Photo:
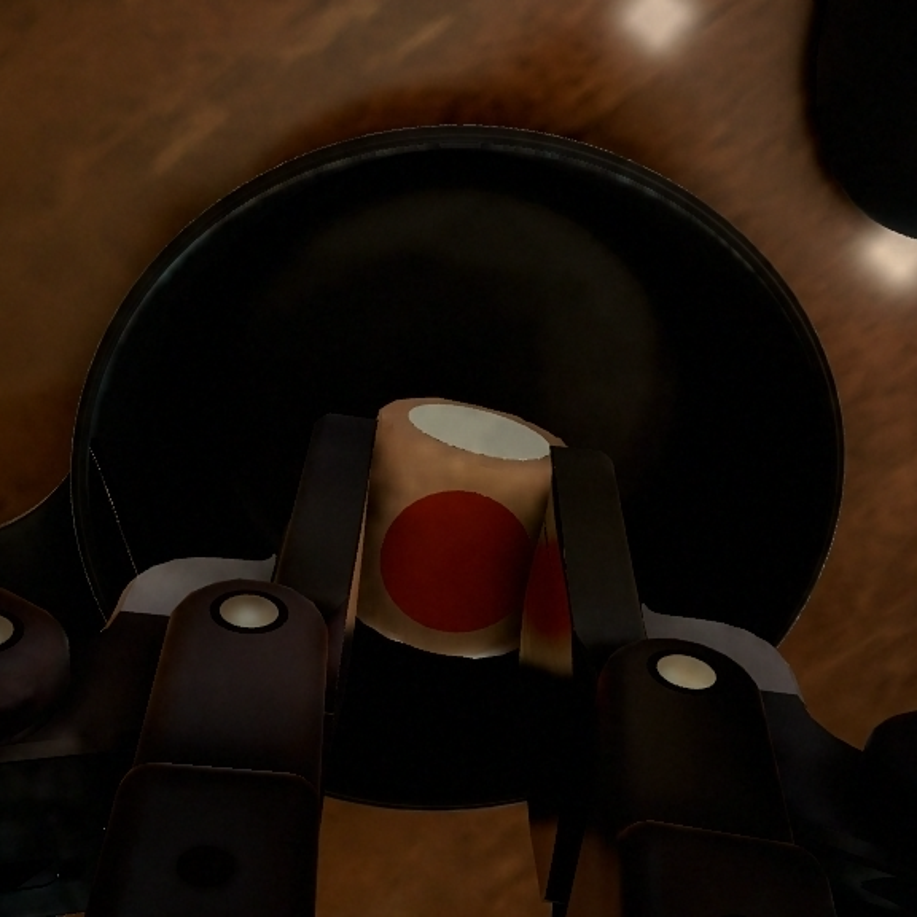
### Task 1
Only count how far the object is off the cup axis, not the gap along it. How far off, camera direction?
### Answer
0.7 mm too close to the camera.
